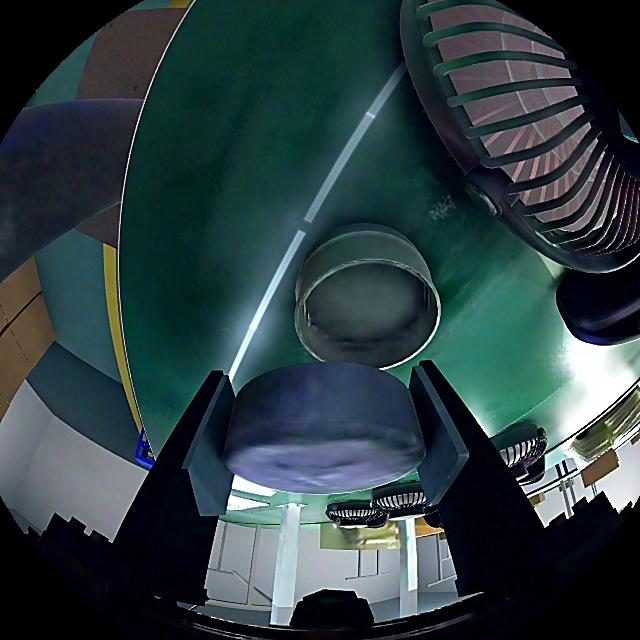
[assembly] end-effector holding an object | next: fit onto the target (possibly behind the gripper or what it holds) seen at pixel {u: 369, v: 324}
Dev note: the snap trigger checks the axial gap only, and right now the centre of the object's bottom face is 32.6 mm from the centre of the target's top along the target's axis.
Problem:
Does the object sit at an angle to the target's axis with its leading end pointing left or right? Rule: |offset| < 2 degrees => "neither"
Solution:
Left
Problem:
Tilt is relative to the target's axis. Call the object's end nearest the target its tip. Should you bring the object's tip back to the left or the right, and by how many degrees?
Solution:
The right, 4°
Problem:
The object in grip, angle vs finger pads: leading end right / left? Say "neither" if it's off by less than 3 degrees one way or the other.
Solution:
neither
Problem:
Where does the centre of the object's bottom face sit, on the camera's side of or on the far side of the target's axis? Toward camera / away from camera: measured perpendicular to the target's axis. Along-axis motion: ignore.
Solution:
Far side
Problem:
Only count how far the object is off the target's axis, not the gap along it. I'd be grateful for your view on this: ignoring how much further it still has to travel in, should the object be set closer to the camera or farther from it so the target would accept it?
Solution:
closer
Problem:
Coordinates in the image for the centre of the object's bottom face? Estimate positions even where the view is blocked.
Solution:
[323, 420]
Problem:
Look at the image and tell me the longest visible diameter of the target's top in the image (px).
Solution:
147
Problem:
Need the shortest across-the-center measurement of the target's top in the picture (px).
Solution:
114
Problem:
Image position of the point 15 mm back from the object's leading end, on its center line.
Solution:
[324, 460]
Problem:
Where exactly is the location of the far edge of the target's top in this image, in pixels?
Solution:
[366, 372]
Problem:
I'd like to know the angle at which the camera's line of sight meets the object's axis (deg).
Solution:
61
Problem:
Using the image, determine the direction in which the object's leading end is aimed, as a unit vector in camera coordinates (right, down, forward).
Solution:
[-0.02, -0.62, 0.78]
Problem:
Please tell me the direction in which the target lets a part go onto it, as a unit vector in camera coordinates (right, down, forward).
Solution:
[0.05, -0.64, 0.77]
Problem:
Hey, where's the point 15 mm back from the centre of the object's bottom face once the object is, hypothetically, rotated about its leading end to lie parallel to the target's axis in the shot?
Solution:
[321, 460]
